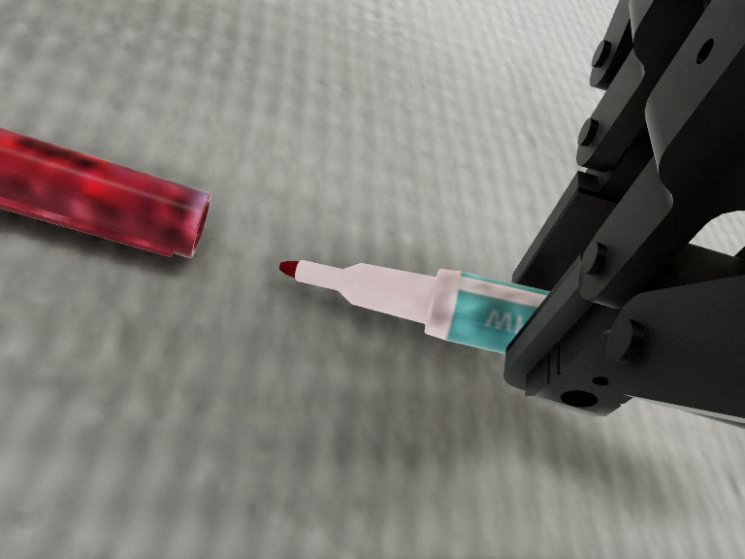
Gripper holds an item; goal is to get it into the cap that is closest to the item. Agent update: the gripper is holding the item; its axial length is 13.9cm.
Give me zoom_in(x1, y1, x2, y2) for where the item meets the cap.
zoom_in(150, 140, 430, 420)
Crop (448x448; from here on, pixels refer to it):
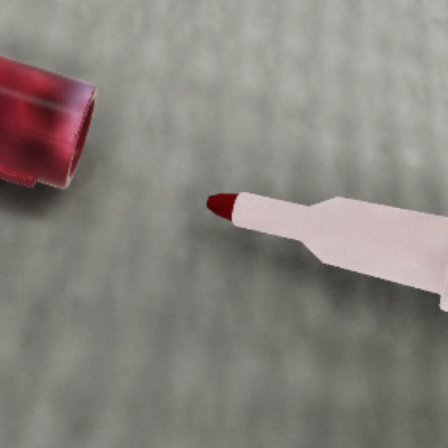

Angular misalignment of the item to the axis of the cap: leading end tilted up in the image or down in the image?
Down

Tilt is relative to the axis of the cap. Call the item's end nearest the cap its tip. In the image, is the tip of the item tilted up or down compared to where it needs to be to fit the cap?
down

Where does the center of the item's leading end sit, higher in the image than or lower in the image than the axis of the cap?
Lower

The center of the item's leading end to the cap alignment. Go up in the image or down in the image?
Up

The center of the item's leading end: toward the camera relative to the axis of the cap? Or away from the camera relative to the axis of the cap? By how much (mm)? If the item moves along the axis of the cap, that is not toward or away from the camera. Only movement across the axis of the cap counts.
Can't tell exactly from this view: somewhere between 5.0 mm toward and 7.0 mm away. A closer look or another angle would help.

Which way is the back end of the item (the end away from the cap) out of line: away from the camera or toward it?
Toward it

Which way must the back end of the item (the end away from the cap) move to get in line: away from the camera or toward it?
Away from the camera

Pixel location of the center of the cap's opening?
(82, 137)

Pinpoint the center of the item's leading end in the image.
(208, 201)

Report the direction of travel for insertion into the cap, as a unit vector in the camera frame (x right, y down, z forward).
[-0.92, -0.28, -0.26]

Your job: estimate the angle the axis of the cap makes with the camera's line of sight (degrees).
86 deg

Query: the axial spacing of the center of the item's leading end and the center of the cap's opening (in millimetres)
19.7 mm

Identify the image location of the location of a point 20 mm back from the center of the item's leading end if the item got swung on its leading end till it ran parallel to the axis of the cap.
(332, 238)

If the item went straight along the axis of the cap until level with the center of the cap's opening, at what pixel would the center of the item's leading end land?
(75, 162)
